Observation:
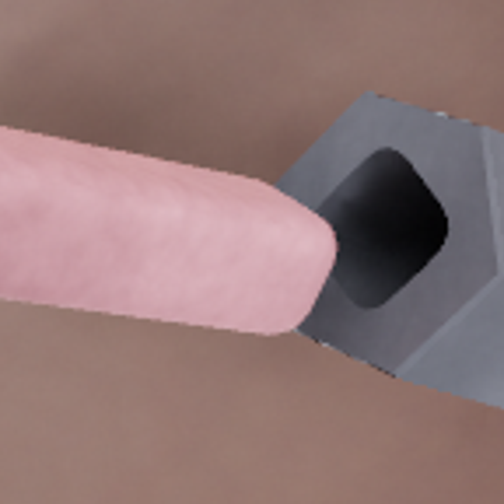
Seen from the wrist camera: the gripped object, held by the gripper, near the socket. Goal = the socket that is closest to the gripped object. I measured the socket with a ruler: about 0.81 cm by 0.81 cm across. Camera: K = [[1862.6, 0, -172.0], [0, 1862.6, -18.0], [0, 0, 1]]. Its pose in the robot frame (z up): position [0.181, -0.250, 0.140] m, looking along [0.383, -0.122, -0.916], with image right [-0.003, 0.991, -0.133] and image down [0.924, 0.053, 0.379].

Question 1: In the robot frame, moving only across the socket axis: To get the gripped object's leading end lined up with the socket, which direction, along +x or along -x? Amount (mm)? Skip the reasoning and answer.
3 mm -x
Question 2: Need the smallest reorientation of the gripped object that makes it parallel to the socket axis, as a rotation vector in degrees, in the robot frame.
[5, -5, -1]
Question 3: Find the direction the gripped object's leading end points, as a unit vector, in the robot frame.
[0.42, 0.67, -0.61]
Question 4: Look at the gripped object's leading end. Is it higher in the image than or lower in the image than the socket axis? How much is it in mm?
3 mm lower
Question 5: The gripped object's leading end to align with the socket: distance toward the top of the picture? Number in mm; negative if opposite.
3
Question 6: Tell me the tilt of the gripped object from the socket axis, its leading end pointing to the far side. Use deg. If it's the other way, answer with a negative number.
5
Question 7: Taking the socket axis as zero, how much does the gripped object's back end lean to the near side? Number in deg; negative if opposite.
5
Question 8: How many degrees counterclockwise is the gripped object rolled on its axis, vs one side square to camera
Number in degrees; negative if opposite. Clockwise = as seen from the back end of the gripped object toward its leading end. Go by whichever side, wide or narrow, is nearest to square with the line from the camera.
-21
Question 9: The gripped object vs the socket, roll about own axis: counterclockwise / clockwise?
counterclockwise
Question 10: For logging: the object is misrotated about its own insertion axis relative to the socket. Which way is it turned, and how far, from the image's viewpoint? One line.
counterclockwise 20 degrees
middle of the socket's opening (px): [377, 227]
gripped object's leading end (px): [289, 260]
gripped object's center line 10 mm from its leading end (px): [180, 241]
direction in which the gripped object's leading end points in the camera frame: [0.75, 0.20, 0.63]
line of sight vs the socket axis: 38°
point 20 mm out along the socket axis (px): [147, 145]
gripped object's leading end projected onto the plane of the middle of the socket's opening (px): [354, 281]
